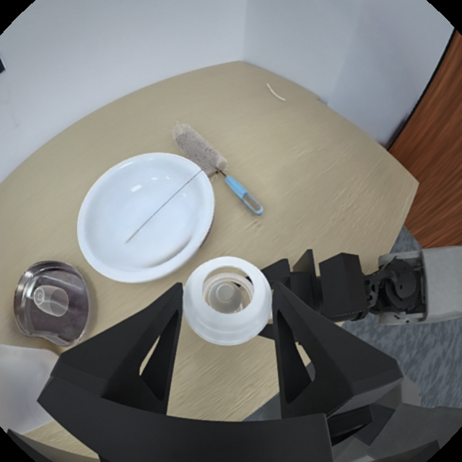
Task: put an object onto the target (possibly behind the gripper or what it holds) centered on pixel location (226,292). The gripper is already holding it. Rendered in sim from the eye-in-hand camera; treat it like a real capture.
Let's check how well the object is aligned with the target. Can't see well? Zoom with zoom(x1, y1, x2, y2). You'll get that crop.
zoom(130, 240, 280, 390)
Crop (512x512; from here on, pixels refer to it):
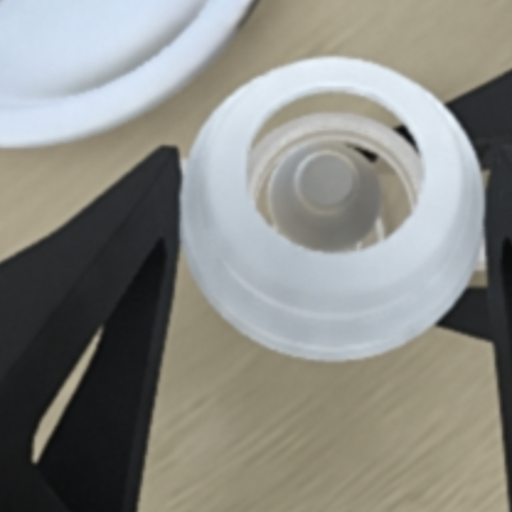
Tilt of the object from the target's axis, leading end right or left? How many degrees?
right, 0.2 degrees
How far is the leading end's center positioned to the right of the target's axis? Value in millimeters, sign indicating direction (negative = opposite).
0.6
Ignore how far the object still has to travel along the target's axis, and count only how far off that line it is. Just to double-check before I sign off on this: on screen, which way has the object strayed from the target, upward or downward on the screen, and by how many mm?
Downward, 7.4 mm
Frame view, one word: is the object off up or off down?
down
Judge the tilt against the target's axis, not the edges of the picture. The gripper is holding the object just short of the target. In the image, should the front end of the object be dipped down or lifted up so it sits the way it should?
up
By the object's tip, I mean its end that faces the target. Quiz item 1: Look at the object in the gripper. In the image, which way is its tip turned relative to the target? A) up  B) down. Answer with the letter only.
B
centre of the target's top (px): (327,178)
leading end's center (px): (331,210)
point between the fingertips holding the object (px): (334,176)
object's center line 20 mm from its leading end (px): (334,174)
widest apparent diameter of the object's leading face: 300 px
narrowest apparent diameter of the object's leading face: 283 px
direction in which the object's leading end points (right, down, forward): [-0.04, 0.57, 0.82]
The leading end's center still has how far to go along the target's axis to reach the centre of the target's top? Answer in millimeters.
Unclear when looking along the axis: probably 0 to 13 mm. A side view would help.
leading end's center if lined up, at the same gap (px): (328,168)
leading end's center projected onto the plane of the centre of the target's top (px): (330,217)
